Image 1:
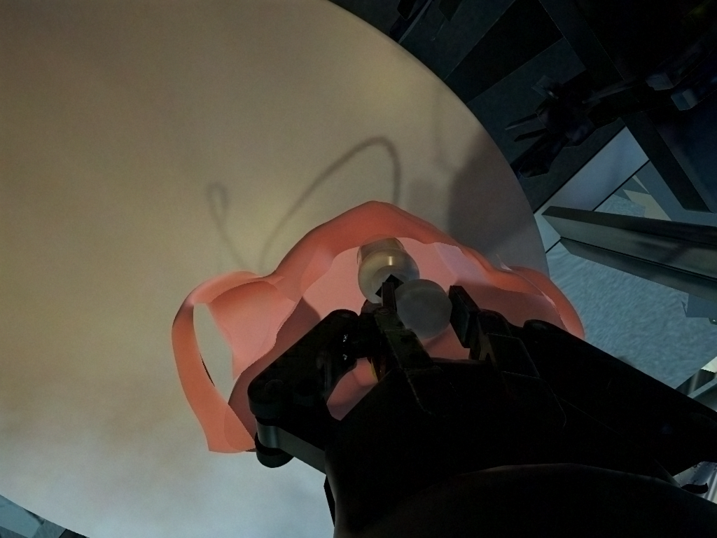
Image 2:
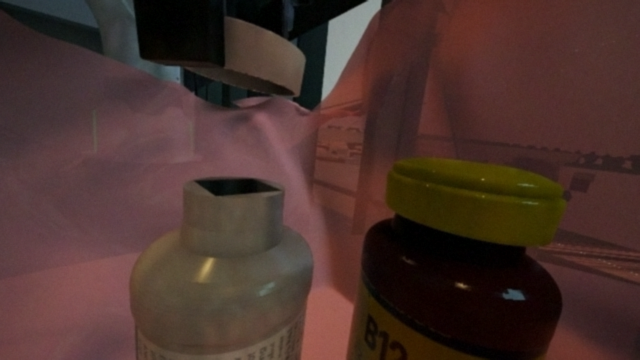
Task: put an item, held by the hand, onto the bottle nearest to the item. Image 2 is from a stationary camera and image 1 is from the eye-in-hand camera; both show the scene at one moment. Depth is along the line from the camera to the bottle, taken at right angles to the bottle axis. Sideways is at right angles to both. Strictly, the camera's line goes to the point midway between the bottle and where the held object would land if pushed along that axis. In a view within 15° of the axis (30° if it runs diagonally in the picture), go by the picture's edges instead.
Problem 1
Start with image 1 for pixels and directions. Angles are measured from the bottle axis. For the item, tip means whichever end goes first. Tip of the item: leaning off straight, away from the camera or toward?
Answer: Toward
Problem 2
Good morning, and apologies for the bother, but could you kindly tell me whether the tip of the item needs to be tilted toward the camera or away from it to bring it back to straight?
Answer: Away
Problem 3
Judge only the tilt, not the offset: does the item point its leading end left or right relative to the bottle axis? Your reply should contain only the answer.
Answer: right
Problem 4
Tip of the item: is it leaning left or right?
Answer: Right.
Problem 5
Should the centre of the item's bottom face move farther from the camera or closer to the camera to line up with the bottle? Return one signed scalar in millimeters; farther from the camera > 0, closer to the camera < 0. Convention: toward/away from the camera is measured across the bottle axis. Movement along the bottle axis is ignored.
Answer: 0.6
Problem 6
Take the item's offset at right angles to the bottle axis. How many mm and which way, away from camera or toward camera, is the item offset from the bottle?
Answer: 0.6 mm toward the camera.
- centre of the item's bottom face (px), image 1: (417, 304)
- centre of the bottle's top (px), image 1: (393, 291)
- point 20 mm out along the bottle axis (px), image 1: (397, 302)
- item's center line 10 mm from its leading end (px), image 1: (421, 313)
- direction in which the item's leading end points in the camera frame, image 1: [0.00, -0.43, 0.90]
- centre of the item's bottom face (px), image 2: (244, 82)
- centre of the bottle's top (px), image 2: (237, 185)
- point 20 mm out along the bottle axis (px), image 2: (241, 122)
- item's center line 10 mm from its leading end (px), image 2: (248, 51)
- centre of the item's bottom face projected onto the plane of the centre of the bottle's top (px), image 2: (239, 178)
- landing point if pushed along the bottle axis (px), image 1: (407, 284)
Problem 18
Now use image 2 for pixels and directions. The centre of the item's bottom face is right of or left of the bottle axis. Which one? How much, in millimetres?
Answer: right, 0.5 mm
